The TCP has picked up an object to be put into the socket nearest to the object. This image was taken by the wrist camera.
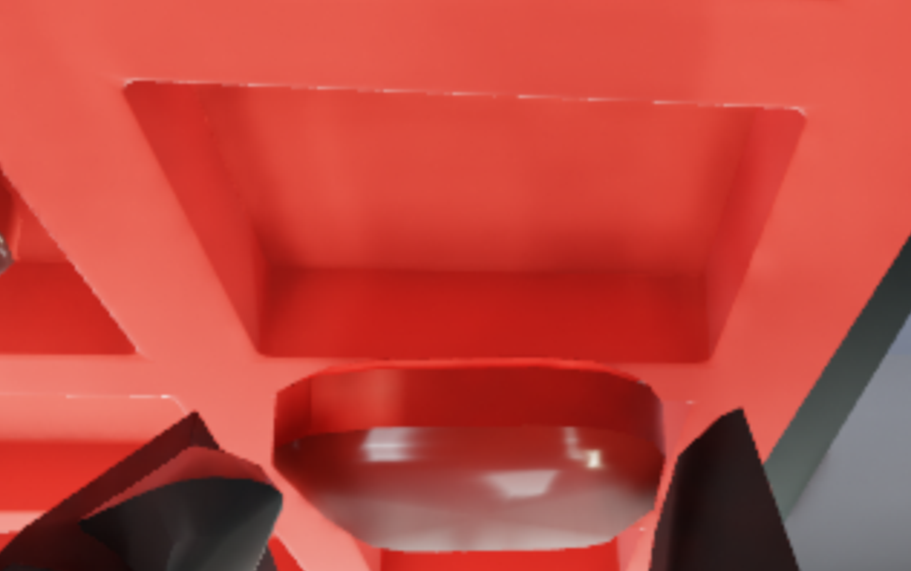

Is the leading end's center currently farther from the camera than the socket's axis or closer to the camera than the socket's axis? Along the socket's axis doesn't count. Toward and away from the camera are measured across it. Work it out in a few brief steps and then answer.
Leading end at (481, 416), socket at (484, 258)
Gap along the axis ≈ 15.0 mm
Pushed straight in, it lands at (481, 271)
Its miss has a component of 12.7 px farther from the camera
Scale that way ≈ 4.78 px/mm
Offset = 12.7 / 4.78 = 2.7 mm
=> Farther
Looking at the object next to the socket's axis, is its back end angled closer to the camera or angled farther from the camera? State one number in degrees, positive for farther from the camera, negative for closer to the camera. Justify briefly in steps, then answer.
If it were straight, the object would be seen about 70° from end-on
It's seen about 73° from end-on
Its back end leans 73 - 70 = 3° farther from the camera, so its leading end points closer to the camera
=> 3
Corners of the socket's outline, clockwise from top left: (116, 84), (823, 103), (709, 365), (255, 363)
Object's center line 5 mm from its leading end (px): (480, 468)
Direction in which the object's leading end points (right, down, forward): [-0.03, -0.95, 0.31]
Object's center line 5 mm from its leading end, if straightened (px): (480, 467)
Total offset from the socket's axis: 2.7 mm
